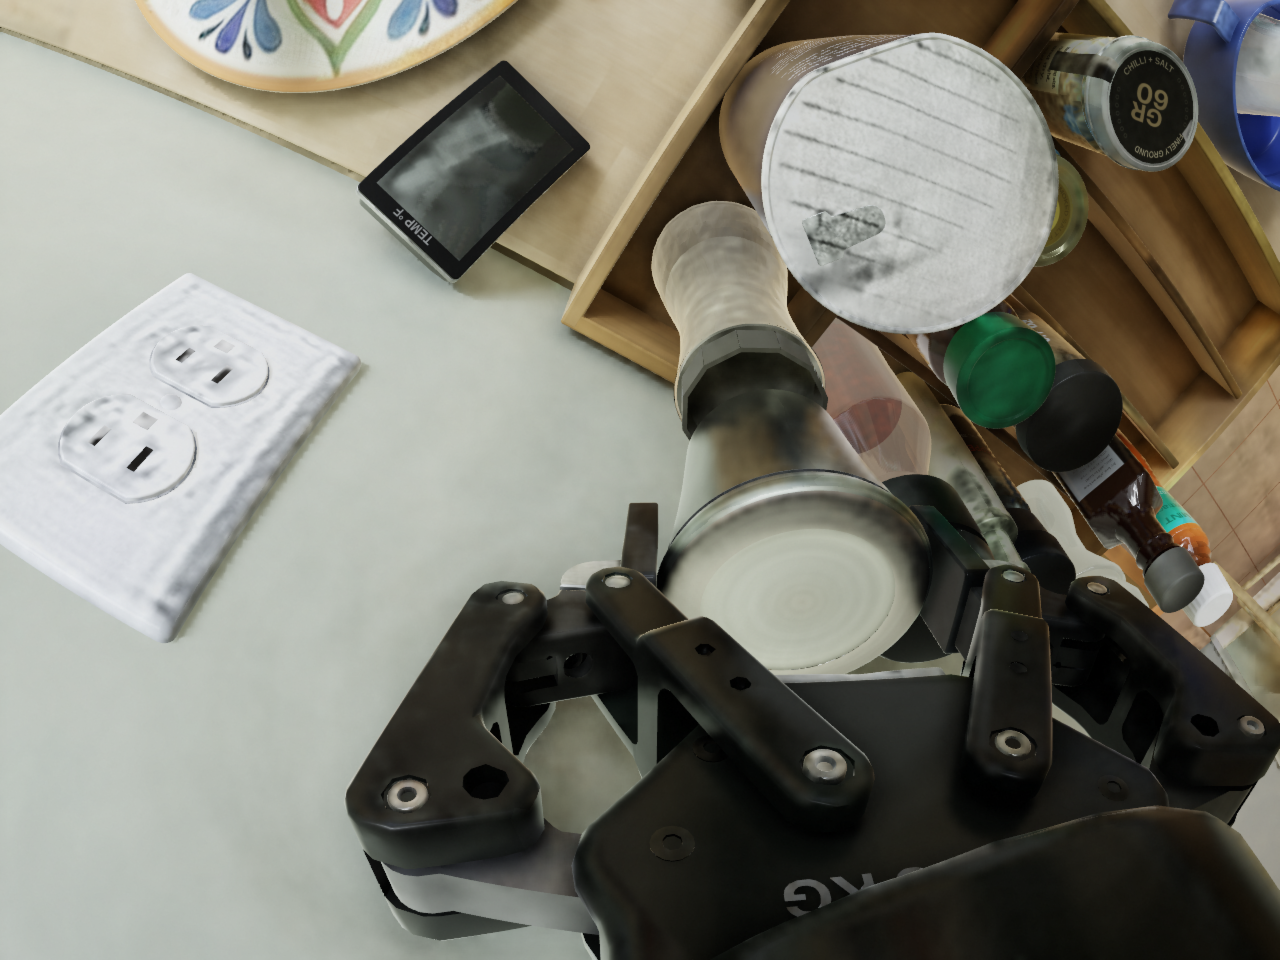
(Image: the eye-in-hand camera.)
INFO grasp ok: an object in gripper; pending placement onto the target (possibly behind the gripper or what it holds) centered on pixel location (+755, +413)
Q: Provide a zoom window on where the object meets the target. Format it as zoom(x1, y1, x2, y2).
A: zoom(570, 210, 1040, 680)
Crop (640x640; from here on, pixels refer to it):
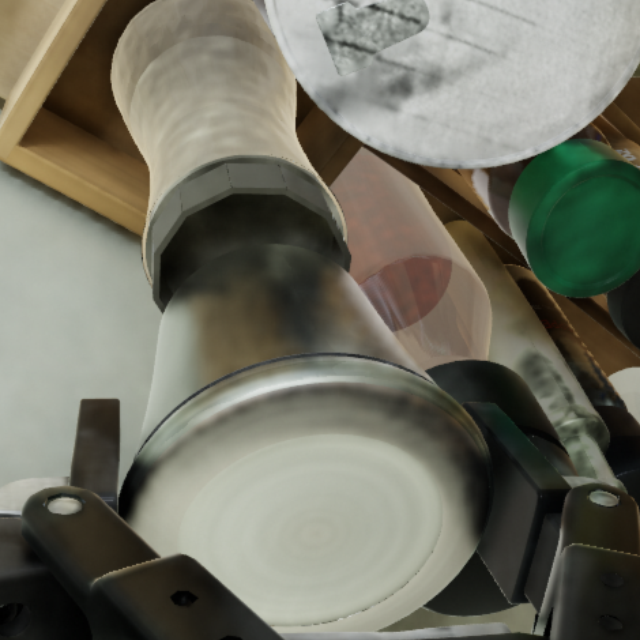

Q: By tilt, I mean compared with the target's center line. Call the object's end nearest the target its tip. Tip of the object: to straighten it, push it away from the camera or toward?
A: Toward

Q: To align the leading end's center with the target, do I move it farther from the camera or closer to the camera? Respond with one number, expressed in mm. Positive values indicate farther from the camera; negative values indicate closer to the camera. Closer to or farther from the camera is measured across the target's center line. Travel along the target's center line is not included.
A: -14.1

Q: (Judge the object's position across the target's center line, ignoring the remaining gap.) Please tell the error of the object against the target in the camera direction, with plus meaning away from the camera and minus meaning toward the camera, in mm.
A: +14.1 mm
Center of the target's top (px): [252, 277]
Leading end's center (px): [265, 341]
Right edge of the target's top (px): [350, 256]
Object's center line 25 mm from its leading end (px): [282, 409]
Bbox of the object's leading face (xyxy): [157, 243, 371, 427]
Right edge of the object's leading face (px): [370, 317]
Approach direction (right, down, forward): [0.03, -0.60, 0.80]
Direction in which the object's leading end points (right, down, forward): [0.03, -0.56, 0.83]
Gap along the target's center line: 4.4 mm
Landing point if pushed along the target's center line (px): [263, 330]
